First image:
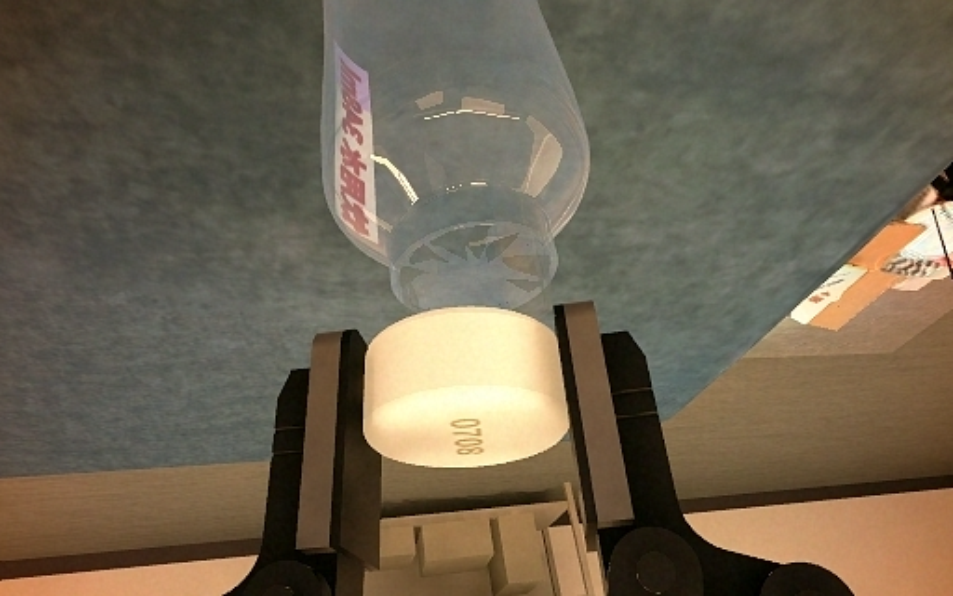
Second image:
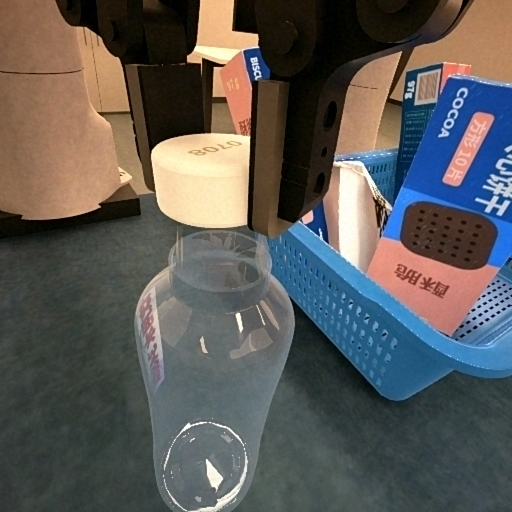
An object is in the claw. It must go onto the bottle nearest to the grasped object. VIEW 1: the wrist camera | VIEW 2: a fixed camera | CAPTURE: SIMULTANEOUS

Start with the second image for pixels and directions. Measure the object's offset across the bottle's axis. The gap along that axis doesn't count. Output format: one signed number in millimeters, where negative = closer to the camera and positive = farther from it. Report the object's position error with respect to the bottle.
4.5
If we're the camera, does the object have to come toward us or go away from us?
toward us
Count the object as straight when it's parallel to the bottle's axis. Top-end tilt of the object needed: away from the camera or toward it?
The top end needs tilting 2° toward the camera.
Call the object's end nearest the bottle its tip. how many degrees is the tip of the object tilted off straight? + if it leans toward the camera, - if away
+2°
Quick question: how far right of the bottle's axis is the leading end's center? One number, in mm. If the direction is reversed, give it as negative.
-2.2
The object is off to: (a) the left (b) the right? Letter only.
a
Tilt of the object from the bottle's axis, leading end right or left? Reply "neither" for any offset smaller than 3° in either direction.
Right
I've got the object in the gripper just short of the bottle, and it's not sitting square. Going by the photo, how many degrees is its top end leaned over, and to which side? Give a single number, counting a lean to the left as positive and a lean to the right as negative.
5°
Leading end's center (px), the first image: (463, 352)
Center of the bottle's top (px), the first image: (480, 307)
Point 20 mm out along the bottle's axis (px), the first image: (496, 400)
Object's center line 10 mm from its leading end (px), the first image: (465, 402)
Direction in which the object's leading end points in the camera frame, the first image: [-0.06, -0.85, 0.52]
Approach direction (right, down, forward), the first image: [-0.14, -0.83, 0.54]
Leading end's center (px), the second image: (218, 201)
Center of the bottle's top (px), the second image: (222, 237)
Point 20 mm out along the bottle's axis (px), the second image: (227, 178)
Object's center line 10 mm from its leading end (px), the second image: (217, 170)
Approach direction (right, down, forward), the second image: [-0.12, 0.80, 0.58]
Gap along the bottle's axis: 10.1 mm
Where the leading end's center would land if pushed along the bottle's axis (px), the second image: (216, 229)
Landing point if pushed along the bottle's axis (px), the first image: (456, 306)
